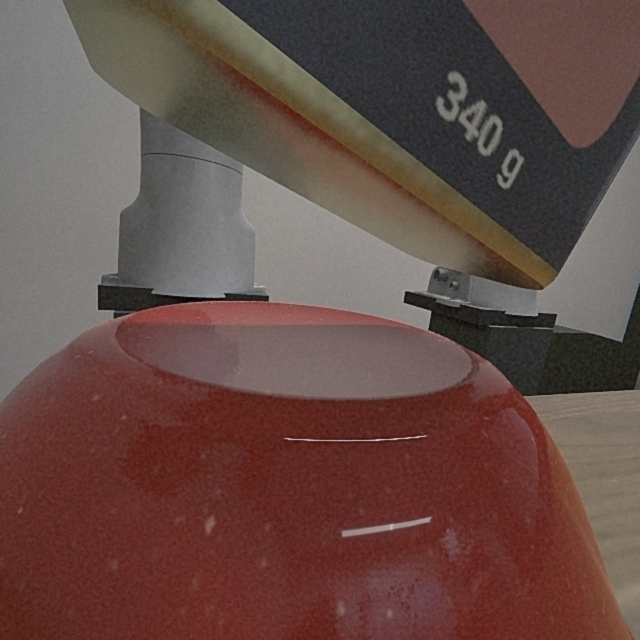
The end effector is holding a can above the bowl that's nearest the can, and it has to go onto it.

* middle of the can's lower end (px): (349, 203)
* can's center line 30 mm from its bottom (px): (414, 48)
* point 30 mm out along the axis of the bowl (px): (315, 209)
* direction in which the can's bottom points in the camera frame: [-0.39, 0.91, 0.16]
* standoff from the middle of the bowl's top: 30.3 mm
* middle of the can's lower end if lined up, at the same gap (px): (315, 208)
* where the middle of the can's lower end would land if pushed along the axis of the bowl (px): (331, 347)
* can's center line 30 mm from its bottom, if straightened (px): (370, 33)

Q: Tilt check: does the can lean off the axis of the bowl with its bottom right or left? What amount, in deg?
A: left, 16.8°

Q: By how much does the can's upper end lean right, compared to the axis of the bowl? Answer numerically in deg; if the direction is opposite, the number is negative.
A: 16.8

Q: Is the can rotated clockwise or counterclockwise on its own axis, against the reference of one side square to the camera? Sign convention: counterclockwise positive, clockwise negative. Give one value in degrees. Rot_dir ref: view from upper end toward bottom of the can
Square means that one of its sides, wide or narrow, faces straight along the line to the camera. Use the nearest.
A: 29.5

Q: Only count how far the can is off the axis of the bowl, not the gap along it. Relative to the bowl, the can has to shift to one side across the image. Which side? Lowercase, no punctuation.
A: left

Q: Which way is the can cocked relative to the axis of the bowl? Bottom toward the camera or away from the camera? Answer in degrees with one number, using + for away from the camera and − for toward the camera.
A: -1.5

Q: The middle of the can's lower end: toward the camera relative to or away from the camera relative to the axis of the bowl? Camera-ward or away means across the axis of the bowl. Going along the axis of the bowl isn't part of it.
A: toward

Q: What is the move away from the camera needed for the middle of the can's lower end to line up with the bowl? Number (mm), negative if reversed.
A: 13.9
